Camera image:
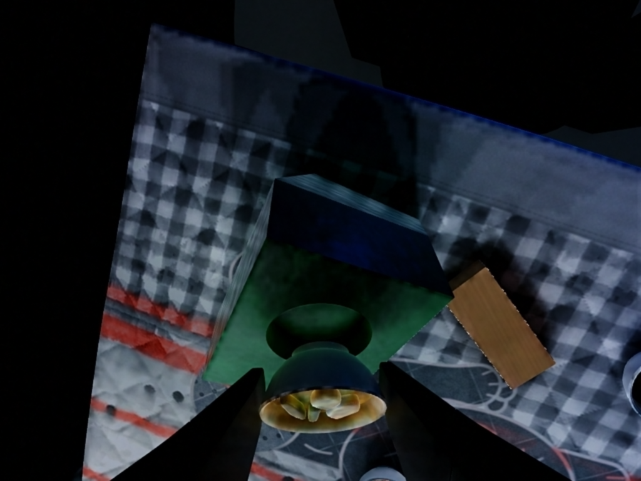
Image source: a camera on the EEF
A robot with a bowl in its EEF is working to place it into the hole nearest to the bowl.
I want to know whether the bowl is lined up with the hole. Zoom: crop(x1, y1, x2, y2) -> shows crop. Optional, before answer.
crop(210, 240, 430, 460)
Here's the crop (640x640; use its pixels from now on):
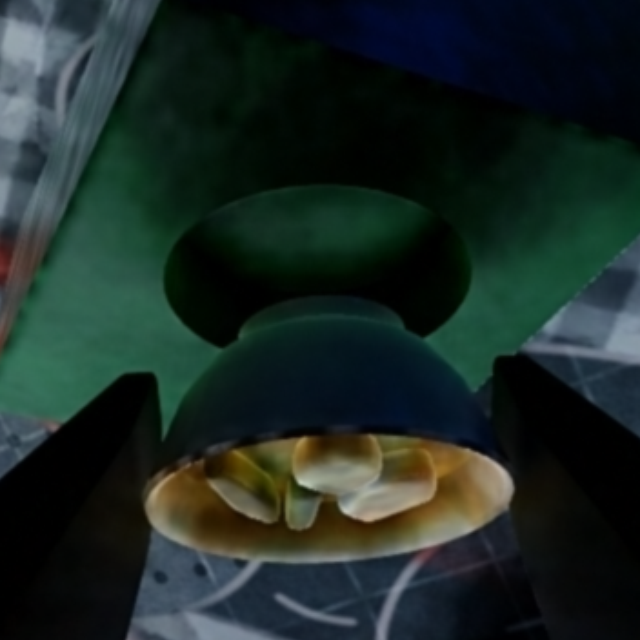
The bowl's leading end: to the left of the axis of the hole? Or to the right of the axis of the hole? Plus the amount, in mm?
0 mm
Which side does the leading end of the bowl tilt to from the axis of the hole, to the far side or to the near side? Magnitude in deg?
near side, 5°
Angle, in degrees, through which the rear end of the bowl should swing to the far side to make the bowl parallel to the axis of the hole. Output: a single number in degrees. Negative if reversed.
-5
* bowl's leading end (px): (322, 335)
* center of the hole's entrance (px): (318, 284)
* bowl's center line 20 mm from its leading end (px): (330, 504)
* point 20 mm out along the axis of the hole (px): (323, 431)
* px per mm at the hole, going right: 7.5
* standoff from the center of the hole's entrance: 7 mm
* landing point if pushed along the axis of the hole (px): (320, 286)
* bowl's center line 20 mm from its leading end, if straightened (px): (327, 497)
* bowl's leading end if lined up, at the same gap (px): (319, 333)
